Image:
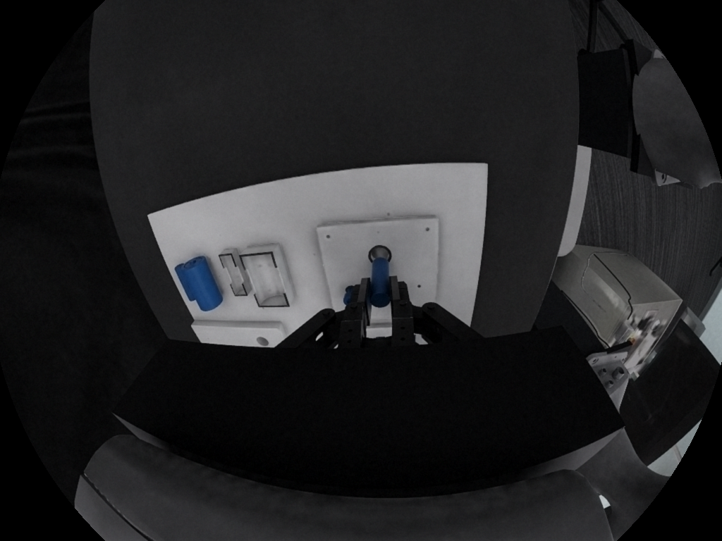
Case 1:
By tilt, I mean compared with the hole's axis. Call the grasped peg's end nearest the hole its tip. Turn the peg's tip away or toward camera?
away

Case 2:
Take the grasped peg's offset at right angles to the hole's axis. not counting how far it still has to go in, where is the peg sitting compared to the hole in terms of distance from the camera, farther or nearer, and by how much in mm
farther, 5.2 mm

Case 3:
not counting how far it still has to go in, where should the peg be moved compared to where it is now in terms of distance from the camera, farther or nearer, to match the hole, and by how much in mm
nearer, 5.2 mm

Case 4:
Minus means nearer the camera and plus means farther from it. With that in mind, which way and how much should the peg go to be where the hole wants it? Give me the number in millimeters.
-5.2 mm
